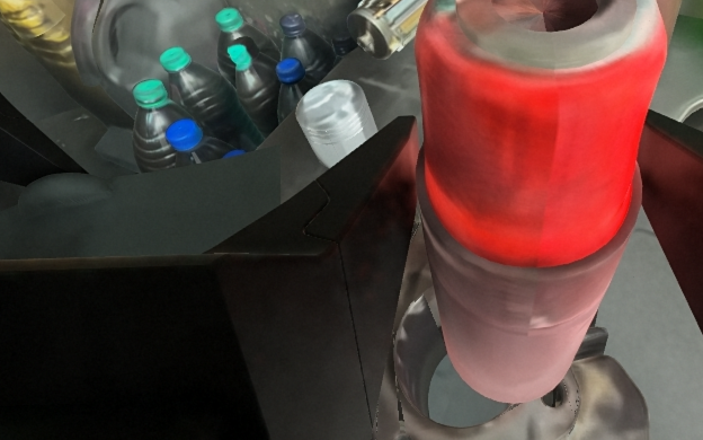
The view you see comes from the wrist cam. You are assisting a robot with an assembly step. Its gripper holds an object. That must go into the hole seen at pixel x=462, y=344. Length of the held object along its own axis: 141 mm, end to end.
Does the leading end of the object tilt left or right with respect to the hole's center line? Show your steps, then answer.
Leading end at x=509, y=325
50 mm back along its center line: x=515, y=263
If it were straight, that would be at x=500, y=260
The difference has a component of 14.1 px right
At about 3.58 px/mm, that's 14.1 / 3.58 = 3.9 mm
Its top leans asin(3.9 / 50) = 4° that way, so its leading end points left
Answer: Left
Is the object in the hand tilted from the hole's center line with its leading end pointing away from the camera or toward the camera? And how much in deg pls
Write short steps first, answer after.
If it were straight, the object would be seen about 19° from end-on
It's seen about 18° from end-on
Its top leans 19 - 18 = 1° toward the camera, so its leading end points away from the camera
Answer: Away, 1°
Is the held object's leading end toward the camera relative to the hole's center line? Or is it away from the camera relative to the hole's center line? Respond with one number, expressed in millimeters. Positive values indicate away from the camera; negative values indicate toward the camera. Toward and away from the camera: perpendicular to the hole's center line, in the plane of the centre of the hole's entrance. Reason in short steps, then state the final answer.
Leading end at x=509, y=325, hole at x=462, y=344
Gap along the axis ≈ 4.2 mm
Pushed straight in, it lands at x=509, y=329
Its miss has a component of 1.8 px away from the camera
Scale that way ≈ 3.03 px/mm
Offset = 1.8 / 3.03 = 0.6 mm
Answer: 0.6
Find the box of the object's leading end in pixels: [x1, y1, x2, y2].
[443, 261, 575, 403]
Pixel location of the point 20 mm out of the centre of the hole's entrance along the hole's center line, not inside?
x=455, y=324
